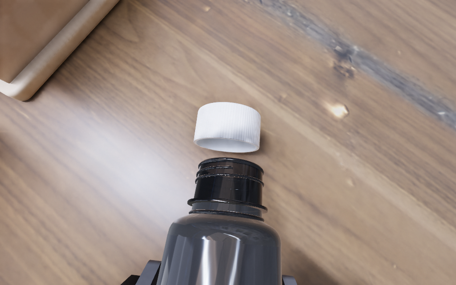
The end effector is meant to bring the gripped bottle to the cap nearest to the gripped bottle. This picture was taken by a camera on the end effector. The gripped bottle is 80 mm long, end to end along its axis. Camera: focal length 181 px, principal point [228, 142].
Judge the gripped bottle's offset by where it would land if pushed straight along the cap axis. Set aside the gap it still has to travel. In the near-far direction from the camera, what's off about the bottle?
It's too near the camera.
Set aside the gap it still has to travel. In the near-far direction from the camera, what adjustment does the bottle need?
Move it farther from the camera.
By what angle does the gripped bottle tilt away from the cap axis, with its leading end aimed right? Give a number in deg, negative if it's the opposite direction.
0
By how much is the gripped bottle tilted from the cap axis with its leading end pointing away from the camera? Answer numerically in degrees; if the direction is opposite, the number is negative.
14
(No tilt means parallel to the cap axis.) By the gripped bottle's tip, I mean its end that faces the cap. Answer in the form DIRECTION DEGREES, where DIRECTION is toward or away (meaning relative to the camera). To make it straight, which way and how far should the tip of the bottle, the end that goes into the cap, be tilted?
toward 14
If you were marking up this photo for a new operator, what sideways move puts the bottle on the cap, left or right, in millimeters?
Left, 3.5 mm
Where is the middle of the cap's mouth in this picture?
[226, 146]
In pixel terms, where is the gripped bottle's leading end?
[230, 169]
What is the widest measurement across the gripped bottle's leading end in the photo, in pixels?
66 px
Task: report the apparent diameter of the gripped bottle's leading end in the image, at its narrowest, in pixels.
22 px
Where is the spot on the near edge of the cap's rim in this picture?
[226, 138]
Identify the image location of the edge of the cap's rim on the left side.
[196, 143]
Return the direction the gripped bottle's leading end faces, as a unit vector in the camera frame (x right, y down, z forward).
[0.10, -0.88, 0.46]
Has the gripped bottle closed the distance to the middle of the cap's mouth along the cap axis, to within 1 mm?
No
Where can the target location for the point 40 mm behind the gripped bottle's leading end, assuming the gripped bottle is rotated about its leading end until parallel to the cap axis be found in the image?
[222, 258]
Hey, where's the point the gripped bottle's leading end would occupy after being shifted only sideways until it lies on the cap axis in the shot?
[224, 169]
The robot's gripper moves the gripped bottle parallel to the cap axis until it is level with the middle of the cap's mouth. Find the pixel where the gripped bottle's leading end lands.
[233, 143]
